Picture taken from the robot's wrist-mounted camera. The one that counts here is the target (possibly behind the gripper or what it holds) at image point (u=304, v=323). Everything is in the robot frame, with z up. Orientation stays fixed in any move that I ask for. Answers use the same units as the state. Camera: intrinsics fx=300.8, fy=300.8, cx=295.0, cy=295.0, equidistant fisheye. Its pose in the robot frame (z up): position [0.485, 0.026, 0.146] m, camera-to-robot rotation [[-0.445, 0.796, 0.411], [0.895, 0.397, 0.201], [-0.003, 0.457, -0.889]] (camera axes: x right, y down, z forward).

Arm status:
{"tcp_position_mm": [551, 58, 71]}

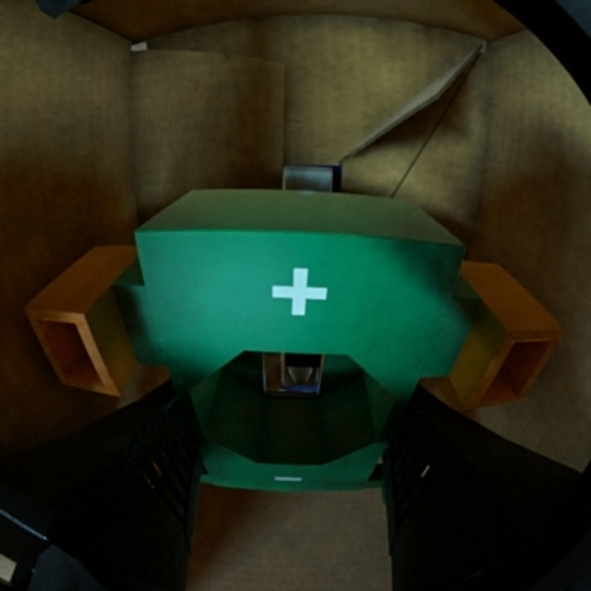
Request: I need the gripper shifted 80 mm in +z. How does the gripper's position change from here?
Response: [0, 0, 80]
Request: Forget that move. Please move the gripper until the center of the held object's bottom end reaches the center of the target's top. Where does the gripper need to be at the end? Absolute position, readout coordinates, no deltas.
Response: [546, 60, 64]
